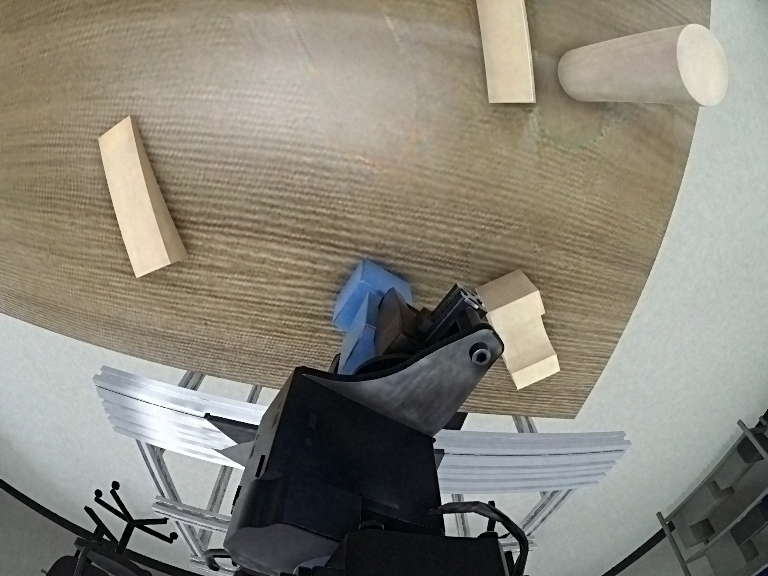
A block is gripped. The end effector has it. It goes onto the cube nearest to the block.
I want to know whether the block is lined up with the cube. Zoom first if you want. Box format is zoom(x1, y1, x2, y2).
zoom(300, 210, 480, 390)
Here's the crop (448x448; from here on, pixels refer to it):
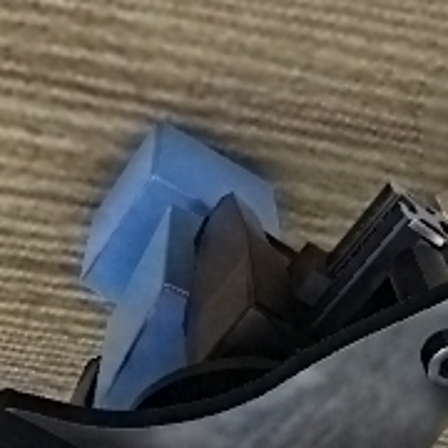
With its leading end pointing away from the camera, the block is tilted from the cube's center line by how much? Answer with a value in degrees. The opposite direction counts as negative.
+1
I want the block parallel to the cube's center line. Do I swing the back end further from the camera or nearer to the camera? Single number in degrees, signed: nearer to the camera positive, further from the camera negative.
-1
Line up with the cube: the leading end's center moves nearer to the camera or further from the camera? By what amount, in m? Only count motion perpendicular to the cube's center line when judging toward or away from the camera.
0.0002 m nearer
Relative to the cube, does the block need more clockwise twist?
Yes.
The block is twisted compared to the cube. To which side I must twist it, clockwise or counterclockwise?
Clockwise
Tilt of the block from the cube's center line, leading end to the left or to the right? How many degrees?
0°
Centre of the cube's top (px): (179, 266)
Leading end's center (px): (206, 296)
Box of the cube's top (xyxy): [76, 171, 285, 351]
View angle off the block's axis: 31°
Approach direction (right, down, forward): [-0.01, -0.44, 0.90]
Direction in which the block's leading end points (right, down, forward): [0.00, -0.42, 0.91]
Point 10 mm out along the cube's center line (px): (178, 293)
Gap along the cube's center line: 0.0107 m
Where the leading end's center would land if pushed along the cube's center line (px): (206, 267)
